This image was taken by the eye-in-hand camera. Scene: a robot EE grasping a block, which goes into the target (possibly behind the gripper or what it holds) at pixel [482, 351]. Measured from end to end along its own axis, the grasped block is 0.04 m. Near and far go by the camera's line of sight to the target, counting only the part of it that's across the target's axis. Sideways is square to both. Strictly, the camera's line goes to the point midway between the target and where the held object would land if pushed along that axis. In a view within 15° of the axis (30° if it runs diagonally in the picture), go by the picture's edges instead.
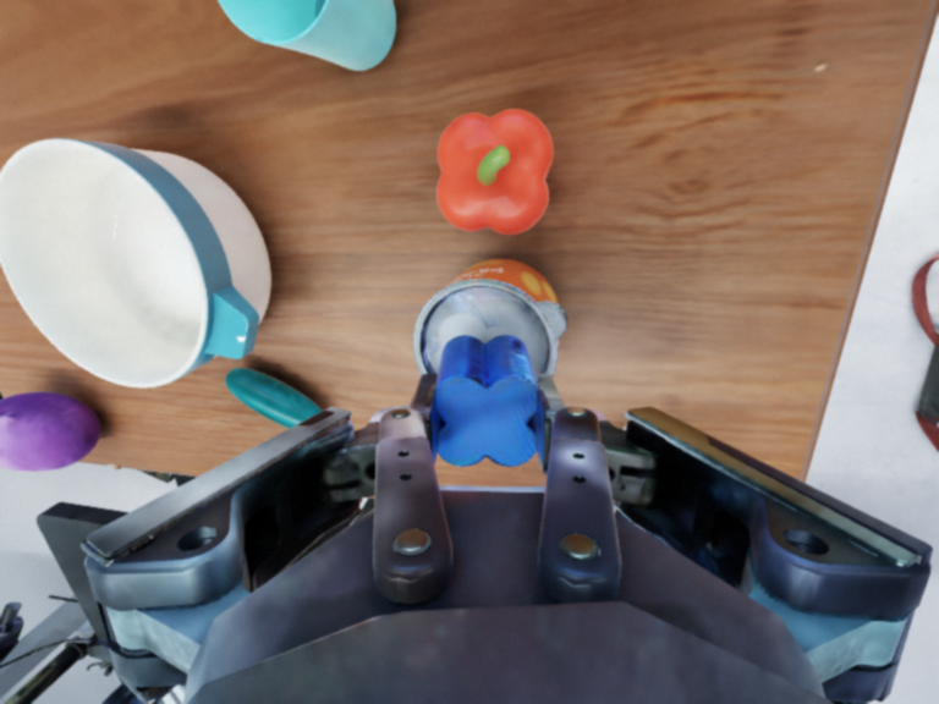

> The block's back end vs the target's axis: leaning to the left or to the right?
Right
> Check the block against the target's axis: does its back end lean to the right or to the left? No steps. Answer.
Right
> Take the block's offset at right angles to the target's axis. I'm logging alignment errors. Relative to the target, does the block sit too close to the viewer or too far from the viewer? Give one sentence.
It sits too far from the viewer.
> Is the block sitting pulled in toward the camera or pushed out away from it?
Pushed out away from the camera, 6.7 mm.
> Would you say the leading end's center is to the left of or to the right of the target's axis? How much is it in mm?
Right, 5.2 mm
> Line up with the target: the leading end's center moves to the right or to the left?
Left
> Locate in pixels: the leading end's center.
(484, 374)
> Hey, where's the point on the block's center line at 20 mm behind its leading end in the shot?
(485, 396)
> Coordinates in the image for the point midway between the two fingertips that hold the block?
(485, 397)
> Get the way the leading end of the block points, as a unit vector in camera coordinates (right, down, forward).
[0.02, -0.38, 0.92]
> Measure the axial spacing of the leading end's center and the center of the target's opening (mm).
5.7 mm
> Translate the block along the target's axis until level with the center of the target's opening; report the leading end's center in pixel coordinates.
(487, 369)
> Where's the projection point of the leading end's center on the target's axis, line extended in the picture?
(480, 356)
